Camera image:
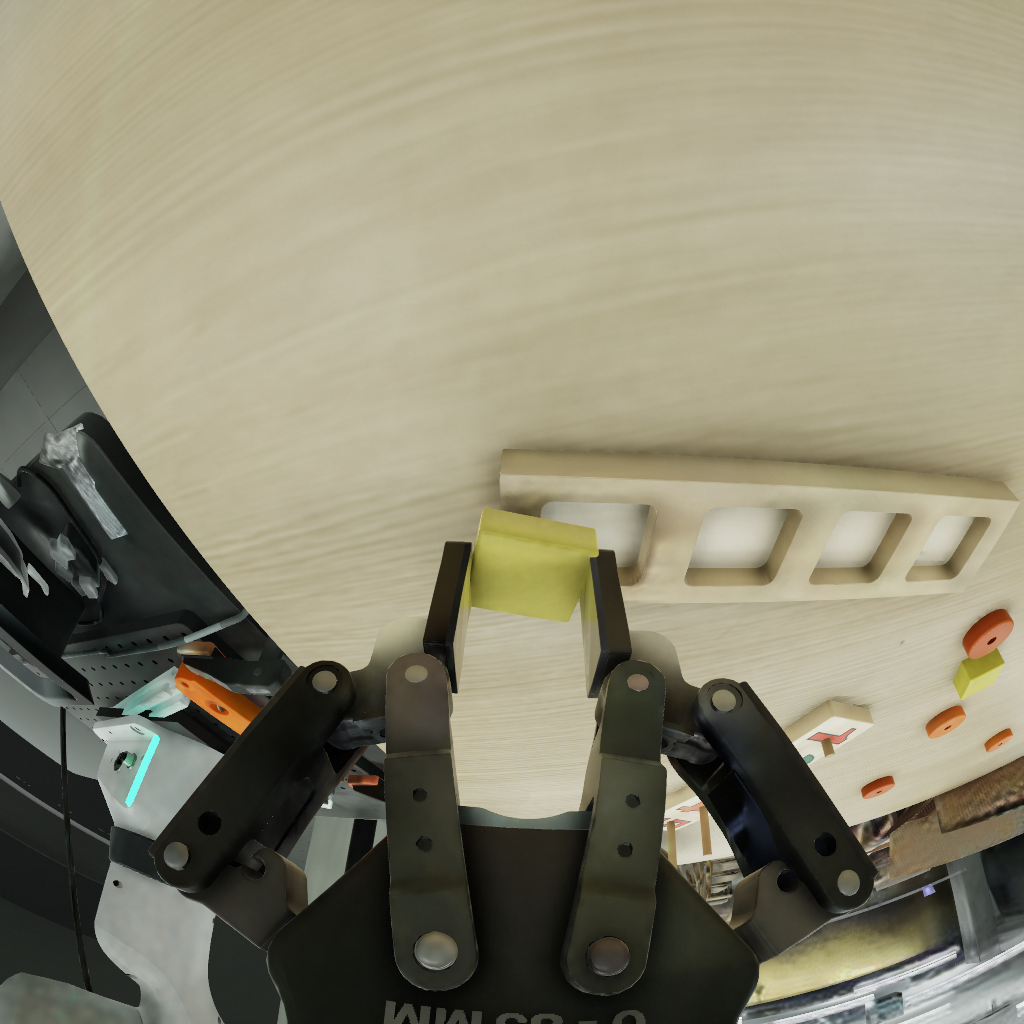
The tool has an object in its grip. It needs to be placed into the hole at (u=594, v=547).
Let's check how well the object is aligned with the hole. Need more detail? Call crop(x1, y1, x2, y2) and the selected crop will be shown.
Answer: crop(320, 320, 720, 720)
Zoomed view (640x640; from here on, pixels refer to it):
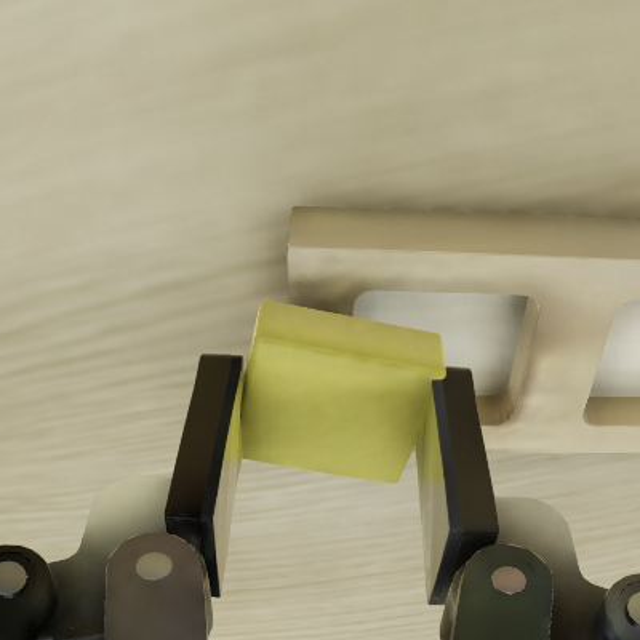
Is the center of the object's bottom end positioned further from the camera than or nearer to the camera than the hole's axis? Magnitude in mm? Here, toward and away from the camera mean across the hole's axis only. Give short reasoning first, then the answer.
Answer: Leading end at (334, 376), hole at (439, 364)
Gap along the axis ≈ 11.7 mm
Pushed straight in, it lands at (335, 333)
Its miss has a component of 36.4 px nearer to the camera
Scale that way ≈ 3.8 px/mm
Offset = 36.4 / 3.8 = 9.6 mm
=> nearer, 9.6 mm
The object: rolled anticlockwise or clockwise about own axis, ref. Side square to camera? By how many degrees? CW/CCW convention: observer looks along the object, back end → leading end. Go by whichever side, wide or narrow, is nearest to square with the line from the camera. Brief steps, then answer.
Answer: Across its leading end, its midline runs from (247, 359) to (418, 391)
Square to the camera, that would run from (246, 373) to (421, 378)
So it's rolled about 12° clockwise
=> clockwise, 12°
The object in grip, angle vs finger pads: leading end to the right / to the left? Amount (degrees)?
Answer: 0°
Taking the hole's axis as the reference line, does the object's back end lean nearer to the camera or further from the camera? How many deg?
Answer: nearer, 1°
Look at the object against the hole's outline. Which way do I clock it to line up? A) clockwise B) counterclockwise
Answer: B
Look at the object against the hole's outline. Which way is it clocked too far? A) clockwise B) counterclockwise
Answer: A
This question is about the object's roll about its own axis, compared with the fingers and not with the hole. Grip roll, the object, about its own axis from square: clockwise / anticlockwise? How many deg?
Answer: clockwise, 10°
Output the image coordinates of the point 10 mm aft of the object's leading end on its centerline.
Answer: (332, 416)
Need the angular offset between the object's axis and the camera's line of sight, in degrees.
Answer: 43°
